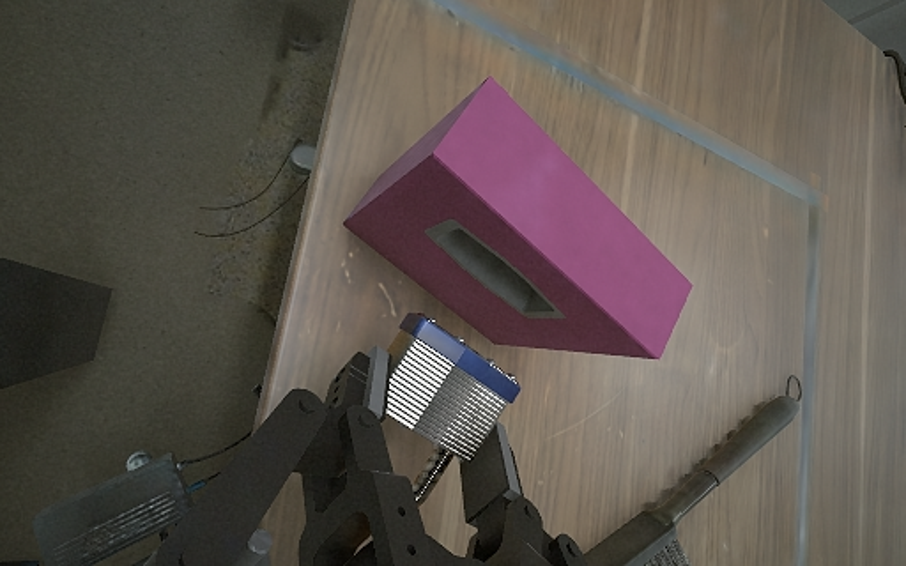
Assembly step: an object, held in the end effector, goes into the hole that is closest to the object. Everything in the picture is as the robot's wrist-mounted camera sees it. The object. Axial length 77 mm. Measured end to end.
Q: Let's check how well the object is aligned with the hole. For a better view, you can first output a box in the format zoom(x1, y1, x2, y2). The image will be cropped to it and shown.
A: zoom(320, 170, 640, 490)
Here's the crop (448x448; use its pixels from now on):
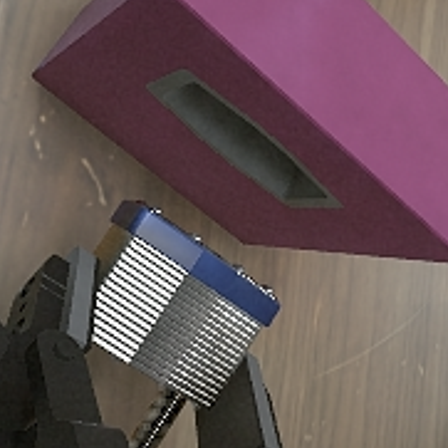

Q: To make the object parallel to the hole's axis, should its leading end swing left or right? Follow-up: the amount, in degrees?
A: Left, 2 degrees

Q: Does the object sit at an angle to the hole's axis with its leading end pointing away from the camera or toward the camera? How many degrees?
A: Toward, 9 degrees

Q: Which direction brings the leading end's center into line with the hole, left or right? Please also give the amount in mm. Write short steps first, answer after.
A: Leading end at (207, 244), hole at (243, 146)
Gap along the axis ≈ 31.7 mm
Pushed straight in, it lands at (260, 156)
Its miss has a component of 19.8 px right
Scale that way ≈ 3.31 px/mm
Offset = 19.8 / 3.31 = 6.0 mm
Final answer: Left, 6.0 mm

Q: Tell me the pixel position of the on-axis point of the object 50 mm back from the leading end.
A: (108, 396)

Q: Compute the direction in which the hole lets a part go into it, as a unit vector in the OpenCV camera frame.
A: [0.52, -0.80, 0.31]

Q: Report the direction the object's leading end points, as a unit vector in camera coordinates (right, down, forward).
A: [0.55, -0.82, 0.16]

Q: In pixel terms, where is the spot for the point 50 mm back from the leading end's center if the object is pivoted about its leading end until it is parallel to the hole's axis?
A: (111, 403)
